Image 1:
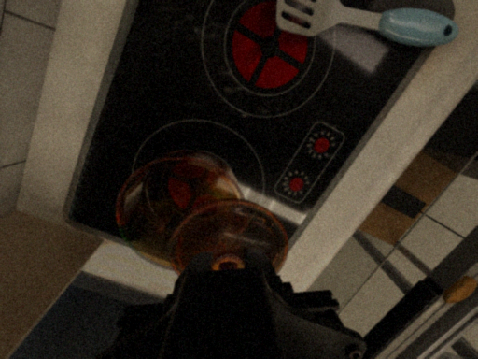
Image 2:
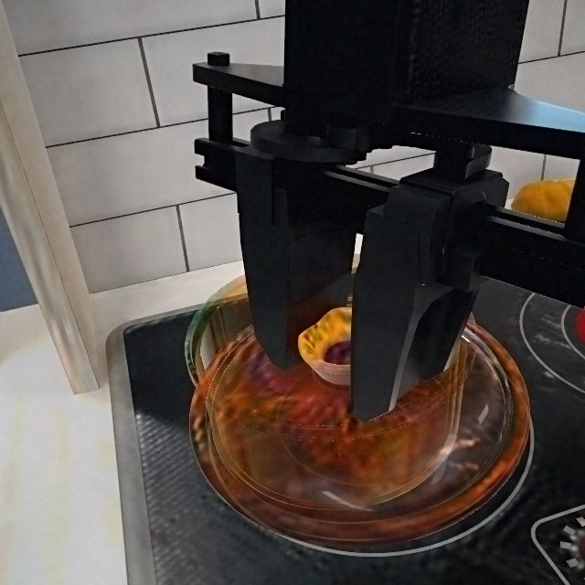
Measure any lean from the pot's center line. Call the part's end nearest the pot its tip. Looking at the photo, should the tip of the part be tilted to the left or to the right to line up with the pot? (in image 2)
To the left.

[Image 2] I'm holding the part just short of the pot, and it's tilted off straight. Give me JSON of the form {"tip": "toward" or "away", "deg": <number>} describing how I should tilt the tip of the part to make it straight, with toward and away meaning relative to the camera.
{"tip": "toward", "deg": 3}

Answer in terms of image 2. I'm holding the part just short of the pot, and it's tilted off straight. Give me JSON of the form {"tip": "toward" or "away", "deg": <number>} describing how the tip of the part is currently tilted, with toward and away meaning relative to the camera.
{"tip": "away", "deg": 3}

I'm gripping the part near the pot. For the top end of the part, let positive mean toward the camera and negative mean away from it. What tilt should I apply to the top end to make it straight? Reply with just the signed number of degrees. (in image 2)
-3

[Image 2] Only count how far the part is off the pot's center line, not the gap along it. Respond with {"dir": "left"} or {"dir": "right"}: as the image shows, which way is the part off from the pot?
{"dir": "right"}

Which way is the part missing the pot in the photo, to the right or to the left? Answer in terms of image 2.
It's missing it to the right.

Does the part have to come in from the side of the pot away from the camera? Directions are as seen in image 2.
No

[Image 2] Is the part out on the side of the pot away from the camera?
No

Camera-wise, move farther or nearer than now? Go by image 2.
Farther
